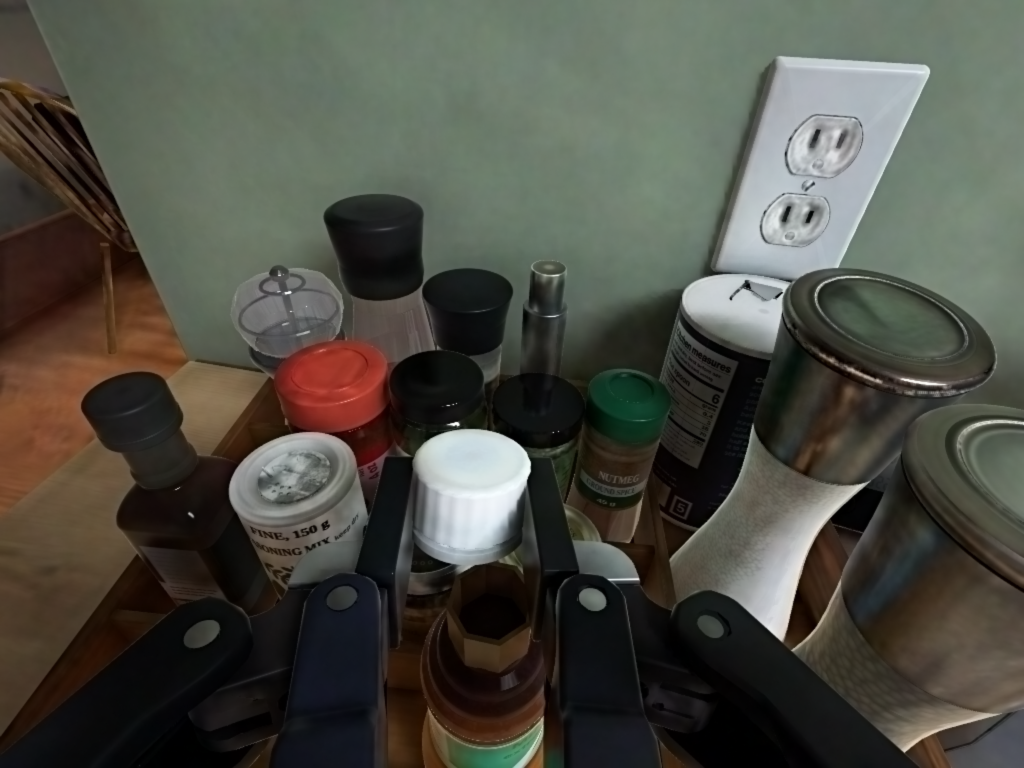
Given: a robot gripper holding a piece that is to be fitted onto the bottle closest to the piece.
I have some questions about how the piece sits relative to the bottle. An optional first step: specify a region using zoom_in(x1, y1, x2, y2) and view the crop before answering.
zoom_in(300, 390, 650, 740)
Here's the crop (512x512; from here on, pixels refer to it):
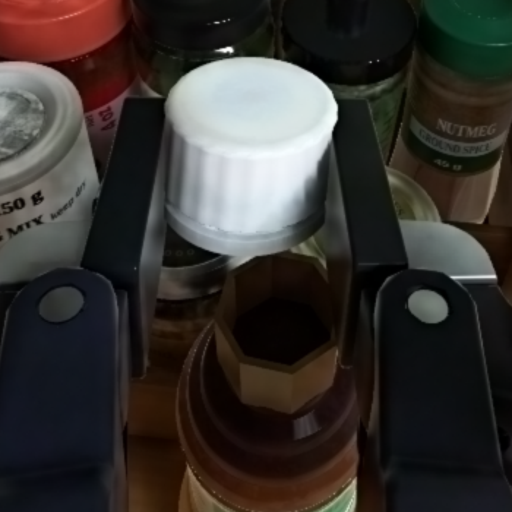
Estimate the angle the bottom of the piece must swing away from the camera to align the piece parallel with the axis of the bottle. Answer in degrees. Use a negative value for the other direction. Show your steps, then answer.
Bottom at [247, 191]
10 mm back along its center line: [249, 144]
If it were straight, that would be at [245, 154]
The difference has a component of 10.6 px away from the camera
At about 4.81 px/mm, that's 10.6 / 4.81 = 2.2 mm
Its top leans asin(2.2 / 10) = 13° that way, so its bottom points toward the camera
Final answer: 13
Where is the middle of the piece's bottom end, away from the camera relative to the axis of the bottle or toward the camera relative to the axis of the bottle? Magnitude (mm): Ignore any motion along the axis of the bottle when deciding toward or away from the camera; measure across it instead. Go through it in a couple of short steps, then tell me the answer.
Bottom at [247, 191], bottle at [280, 305]
Gap along the axis ≈ 25.1 mm
Pushed straight on, it lands at [249, 270]
Its miss has a component of 36.6 px away from the camera
Scale that way ≈ 4.94 px/mm
Offset = 36.6 / 4.94 = 7.4 mm
Final answer: 7.4 mm away
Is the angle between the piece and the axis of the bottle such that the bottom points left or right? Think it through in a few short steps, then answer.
Bottom at [247, 191]
10 mm back along its center line: [249, 144]
If it were straight, that would be at [245, 154]
The difference has a component of 3.5 px right
At about 6.07 px/mm, that's 3.5 / 6.07 = 0.6 mm
Its top leans asin(0.6 / 10) = 3° that way, so its bottom points left
Final answer: left
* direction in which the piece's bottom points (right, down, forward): [-0.08, 0.90, 0.44]
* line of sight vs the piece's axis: 49°
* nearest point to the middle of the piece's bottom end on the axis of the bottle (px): [281, 228]
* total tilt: 13°
